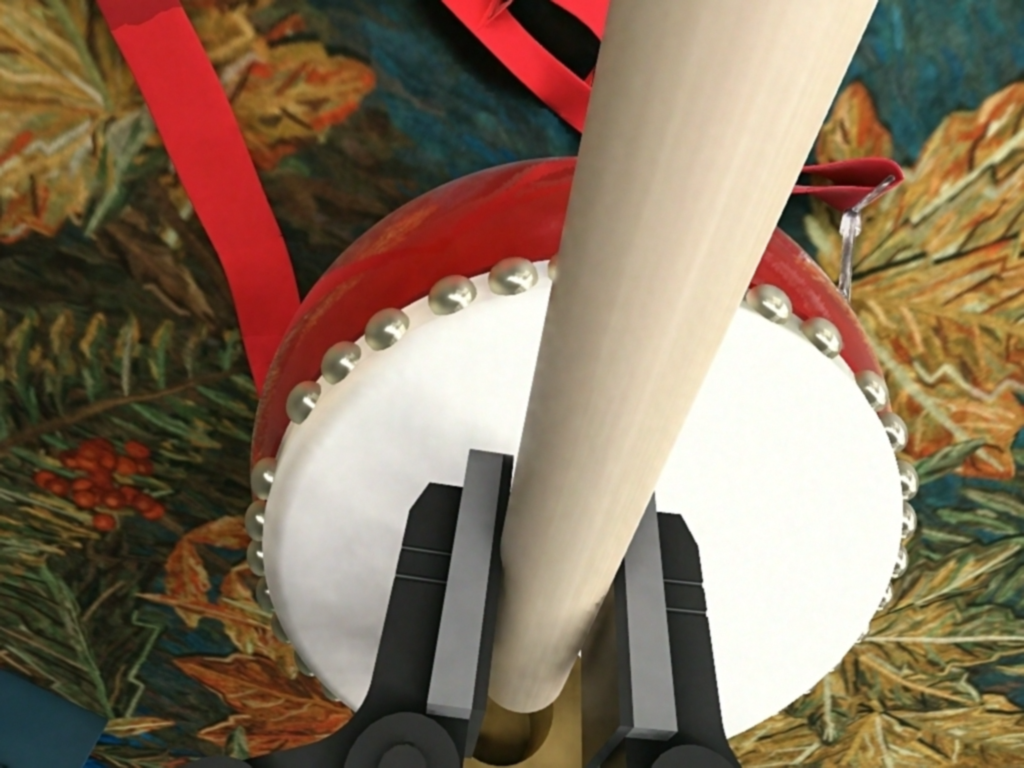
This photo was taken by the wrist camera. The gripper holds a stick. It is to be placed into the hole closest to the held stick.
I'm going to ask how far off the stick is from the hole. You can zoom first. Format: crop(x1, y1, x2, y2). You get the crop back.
crop(300, 388, 680, 768)
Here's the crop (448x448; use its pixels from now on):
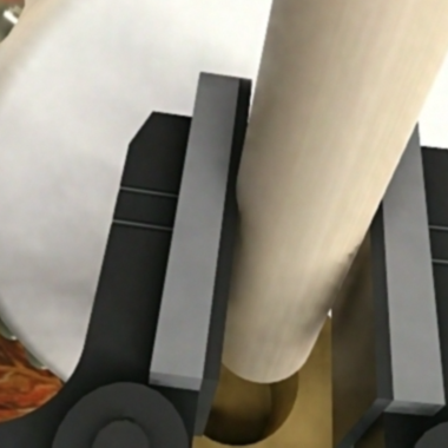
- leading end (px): [260, 332]
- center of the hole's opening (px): [236, 372]
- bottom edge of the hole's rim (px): [235, 446]
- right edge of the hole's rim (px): [298, 375]
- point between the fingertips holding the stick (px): [293, 168]
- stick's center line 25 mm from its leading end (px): [288, 244]
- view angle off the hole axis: 17.5°
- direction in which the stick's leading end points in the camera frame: [-0.13, 0.72, 0.69]
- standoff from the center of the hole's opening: 7.0 mm
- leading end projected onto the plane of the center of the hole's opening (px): [249, 345]
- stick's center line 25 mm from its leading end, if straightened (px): [308, 273]
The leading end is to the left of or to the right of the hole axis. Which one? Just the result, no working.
right
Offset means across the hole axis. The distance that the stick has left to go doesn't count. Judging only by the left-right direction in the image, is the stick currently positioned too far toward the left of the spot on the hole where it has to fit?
No
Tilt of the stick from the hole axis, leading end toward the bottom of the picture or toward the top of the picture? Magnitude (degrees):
7.9° down
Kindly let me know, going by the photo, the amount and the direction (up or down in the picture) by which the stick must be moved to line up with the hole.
Down, 3.9 mm
